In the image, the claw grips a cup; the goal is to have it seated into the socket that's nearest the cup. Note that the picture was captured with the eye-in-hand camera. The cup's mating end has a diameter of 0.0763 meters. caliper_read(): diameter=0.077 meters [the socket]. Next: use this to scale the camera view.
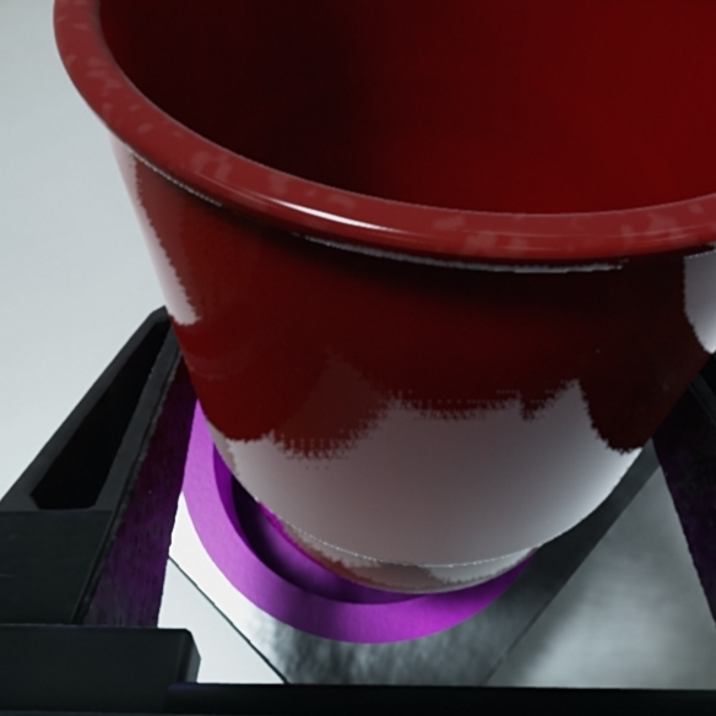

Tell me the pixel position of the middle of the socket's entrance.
[370, 440]

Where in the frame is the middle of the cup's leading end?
[409, 432]

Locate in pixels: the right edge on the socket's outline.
[527, 463]

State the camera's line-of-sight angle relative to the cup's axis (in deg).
32 degrees

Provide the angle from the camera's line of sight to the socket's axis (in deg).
18 degrees

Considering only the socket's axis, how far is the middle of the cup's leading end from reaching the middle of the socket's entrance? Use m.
0.0239 m

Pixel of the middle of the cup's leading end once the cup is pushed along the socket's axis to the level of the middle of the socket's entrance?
[402, 463]

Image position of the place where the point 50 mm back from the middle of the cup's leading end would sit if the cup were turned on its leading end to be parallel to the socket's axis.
[435, 319]

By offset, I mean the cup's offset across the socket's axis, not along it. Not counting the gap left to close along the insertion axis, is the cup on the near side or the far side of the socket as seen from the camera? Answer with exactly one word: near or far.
near

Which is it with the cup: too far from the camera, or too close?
Too close to the camera, 4.7 mm.

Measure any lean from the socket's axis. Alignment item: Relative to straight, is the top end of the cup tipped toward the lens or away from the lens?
The top end is tipped 14° away from the lens.

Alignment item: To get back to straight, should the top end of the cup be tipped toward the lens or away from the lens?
The top end should be tipped 14° toward the lens.

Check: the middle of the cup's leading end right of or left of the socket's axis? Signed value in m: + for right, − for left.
0.0084
